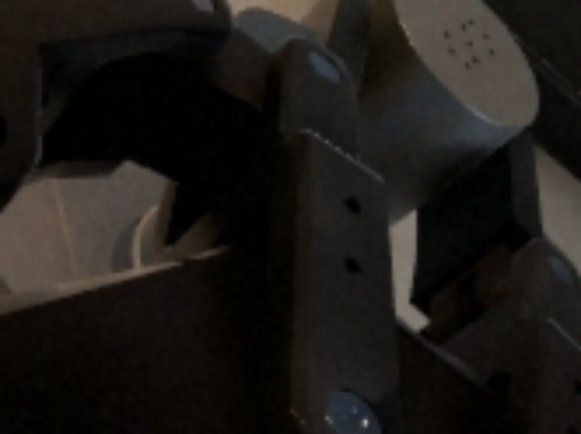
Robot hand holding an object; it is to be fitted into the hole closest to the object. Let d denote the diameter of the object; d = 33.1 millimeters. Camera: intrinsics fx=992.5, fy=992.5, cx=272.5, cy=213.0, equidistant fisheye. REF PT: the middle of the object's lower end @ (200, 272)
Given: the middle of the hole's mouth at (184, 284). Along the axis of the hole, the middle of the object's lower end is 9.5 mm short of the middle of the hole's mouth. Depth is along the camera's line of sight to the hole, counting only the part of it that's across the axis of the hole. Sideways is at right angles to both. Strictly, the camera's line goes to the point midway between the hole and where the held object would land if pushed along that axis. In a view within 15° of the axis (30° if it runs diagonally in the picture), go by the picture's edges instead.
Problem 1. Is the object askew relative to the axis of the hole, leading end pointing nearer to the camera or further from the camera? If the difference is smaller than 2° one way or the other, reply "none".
none
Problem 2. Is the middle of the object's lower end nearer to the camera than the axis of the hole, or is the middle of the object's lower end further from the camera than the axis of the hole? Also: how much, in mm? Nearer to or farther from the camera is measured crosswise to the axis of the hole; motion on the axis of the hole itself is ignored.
3.2 mm nearer
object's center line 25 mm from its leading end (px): (270, 213)
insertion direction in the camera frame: [-0.58, 0.49, 0.66]
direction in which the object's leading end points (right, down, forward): [-0.58, 0.49, 0.65]
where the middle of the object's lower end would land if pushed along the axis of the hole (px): (177, 292)
